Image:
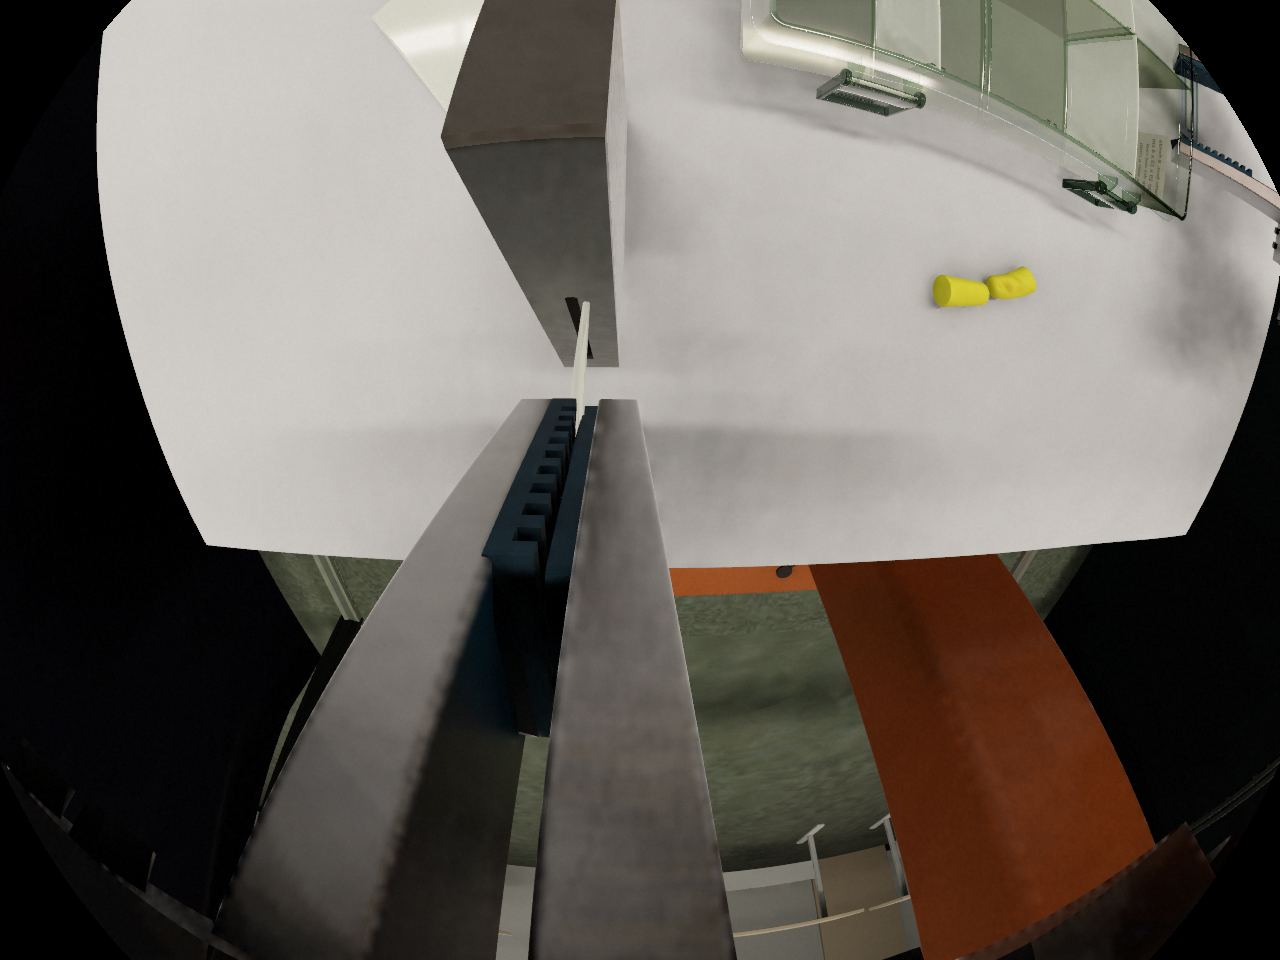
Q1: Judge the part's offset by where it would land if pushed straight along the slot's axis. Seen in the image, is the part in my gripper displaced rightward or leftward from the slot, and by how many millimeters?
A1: Leftward, 1 mm
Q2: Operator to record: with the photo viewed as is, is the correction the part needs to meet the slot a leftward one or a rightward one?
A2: Rightward
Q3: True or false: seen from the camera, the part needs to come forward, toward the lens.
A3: False
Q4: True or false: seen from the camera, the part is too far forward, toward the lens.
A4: True
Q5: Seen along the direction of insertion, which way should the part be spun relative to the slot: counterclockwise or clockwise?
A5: It should be spun counterclockwise.
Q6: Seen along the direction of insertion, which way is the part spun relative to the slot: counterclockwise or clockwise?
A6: It's spun clockwise.
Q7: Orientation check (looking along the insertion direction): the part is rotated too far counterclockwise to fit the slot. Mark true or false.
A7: False
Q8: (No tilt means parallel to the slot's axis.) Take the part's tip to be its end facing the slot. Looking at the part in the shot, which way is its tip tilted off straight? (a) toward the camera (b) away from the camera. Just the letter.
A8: b
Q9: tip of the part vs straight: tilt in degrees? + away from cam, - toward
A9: +9°
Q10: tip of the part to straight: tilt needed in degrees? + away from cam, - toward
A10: -9°
